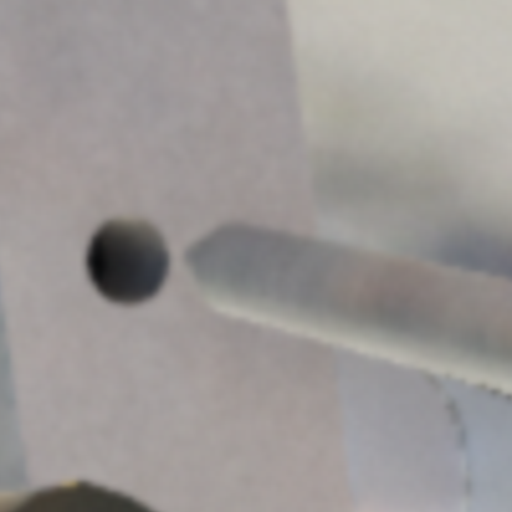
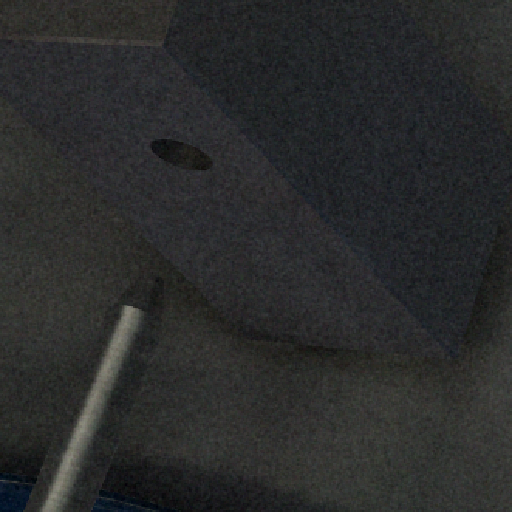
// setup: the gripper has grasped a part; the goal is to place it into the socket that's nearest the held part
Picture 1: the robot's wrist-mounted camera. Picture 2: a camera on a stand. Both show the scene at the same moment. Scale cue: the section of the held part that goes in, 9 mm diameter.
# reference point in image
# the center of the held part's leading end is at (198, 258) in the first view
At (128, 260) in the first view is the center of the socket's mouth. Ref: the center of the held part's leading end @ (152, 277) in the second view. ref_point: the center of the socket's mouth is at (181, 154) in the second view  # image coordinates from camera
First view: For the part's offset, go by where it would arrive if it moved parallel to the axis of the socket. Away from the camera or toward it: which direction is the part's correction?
Away from the camera.
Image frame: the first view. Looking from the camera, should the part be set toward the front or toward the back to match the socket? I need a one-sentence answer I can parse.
It should be set toward the back.
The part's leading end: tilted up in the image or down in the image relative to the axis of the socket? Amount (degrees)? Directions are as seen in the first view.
7° up
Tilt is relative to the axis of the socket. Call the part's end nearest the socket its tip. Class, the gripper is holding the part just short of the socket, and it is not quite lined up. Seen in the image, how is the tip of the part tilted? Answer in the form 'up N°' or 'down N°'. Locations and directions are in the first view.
up 7°
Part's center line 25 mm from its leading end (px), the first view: (323, 289)
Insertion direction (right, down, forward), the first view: [-0.43, -0.09, 0.90]
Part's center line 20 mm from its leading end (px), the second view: (106, 391)
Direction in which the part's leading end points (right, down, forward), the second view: [0.34, -0.83, 0.44]
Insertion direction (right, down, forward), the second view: [0.31, -0.89, 0.34]
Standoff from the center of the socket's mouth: 20 mm
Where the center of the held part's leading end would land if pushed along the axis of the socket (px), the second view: (194, 156)
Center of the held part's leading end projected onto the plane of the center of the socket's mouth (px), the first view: (110, 260)
